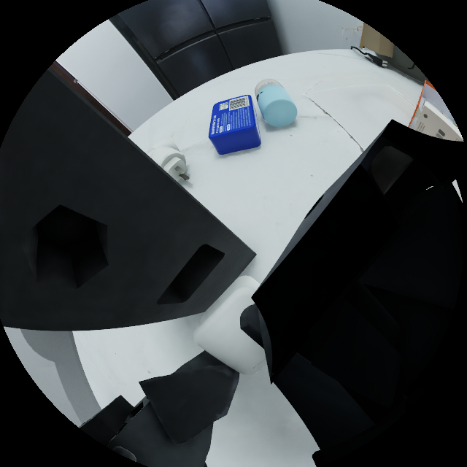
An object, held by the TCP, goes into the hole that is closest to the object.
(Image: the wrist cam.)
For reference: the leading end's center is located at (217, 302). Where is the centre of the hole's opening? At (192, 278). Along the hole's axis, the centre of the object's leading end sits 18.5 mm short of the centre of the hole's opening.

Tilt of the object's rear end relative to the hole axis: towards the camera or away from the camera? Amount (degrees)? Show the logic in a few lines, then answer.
If it were straight, the object would be seen about 77° from end-on
It's seen about 98° from end-on
Its rear end leans 98 - 77 = 21° away from the camera, so its leading end points towards the camera
=> Away, 21°
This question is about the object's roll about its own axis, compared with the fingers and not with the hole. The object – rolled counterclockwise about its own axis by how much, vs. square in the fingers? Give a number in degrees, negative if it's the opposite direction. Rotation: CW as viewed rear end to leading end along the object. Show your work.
Across its leading end, its midline runs from (196, 323) to (240, 278)
Square in the fingers, that would run from (196, 323) to (240, 278)
So it's rolled about 0°
=> 0
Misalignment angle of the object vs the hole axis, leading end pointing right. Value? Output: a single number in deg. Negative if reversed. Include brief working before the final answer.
Leading end at (217, 302)
10 mm back along its center line: (232, 315)
If it were straight, that would be at (231, 317)
The difference has a component of 2.1 px right
At about 2.03 px/mm, that's 2.1 / 2.03 = 1.0 mm
Its rear end leans asin(1.0 / 10) = 6° that way, so its leading end points left
=> -6
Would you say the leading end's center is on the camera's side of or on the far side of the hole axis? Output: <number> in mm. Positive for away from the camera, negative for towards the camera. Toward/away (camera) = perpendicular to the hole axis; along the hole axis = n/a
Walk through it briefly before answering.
Leading end at (217, 302), hole at (192, 278)
Gap along the axis ≈ 18.5 mm
Pushed straight in, it lands at (193, 277)
Its miss has a component of 0.6 px away from the camera
Scale that way ≈ 0.79 px/mm
Offset = 0.6 / 0.79 = 0.8 mm
=> +0.8
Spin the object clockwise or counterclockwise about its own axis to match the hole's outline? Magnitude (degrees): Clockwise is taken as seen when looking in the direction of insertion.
Clockwise, 2°
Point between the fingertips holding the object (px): (254, 327)
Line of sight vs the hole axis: 65°
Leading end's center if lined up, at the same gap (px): (216, 303)
